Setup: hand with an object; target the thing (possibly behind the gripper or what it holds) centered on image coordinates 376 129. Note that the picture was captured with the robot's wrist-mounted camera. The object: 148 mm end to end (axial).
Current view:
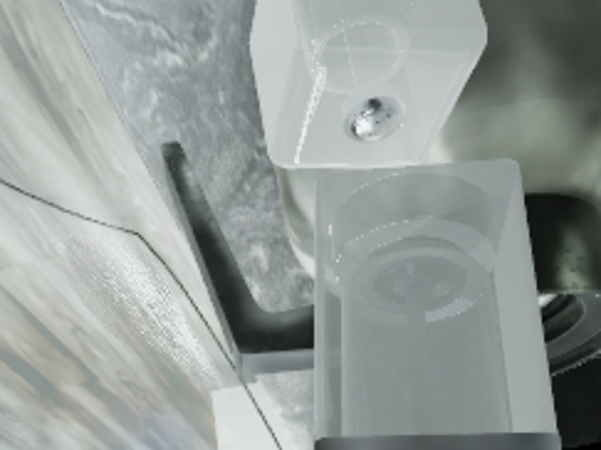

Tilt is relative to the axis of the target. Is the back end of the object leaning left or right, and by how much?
Left, 8°
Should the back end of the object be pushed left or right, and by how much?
Right, 8°
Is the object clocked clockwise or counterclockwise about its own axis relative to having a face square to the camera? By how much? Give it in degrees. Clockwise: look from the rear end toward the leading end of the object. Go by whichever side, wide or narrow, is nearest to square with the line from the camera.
Clockwise, 5°
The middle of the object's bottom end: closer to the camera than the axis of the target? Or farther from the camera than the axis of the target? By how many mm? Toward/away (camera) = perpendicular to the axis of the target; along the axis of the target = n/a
Farther, 13.0 mm
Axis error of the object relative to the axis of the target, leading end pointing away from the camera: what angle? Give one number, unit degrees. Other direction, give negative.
6
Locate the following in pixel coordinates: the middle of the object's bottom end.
(410, 226)
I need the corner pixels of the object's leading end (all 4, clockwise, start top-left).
(313, 171), (521, 155), (492, 272), (324, 282)
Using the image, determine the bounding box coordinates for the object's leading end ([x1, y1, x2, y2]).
[313, 155, 521, 282]
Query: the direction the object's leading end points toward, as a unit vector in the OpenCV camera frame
[0.04, -0.91, 0.42]
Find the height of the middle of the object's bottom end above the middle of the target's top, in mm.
22.4 mm
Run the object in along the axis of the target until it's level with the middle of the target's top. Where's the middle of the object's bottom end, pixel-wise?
(393, 156)
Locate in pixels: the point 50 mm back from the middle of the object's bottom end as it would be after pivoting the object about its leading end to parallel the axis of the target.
(453, 404)
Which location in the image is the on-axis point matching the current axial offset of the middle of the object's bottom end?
(394, 201)
